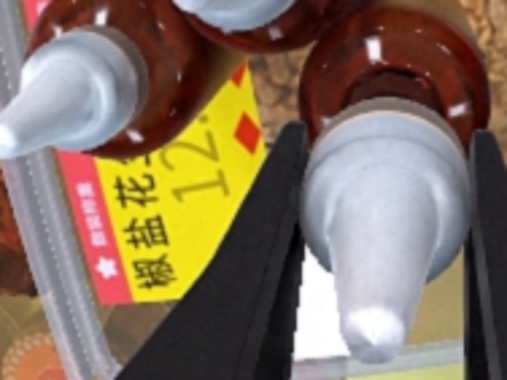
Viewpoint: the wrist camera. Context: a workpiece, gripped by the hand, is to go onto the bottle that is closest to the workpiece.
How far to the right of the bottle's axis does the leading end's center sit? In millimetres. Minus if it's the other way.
0.7

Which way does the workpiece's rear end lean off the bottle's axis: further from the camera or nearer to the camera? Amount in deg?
Further, 1 degree

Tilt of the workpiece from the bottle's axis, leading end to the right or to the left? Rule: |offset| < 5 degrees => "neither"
neither

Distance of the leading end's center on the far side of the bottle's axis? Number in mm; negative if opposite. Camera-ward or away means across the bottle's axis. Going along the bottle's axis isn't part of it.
-5.3

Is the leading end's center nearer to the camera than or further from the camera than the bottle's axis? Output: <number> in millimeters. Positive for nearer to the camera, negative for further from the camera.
5.3
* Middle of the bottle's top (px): (389, 139)
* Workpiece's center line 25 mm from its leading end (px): (384, 229)
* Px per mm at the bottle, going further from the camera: 4.3
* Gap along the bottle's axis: 38.2 mm
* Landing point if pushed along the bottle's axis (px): (395, 116)
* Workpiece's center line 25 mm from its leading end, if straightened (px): (381, 227)
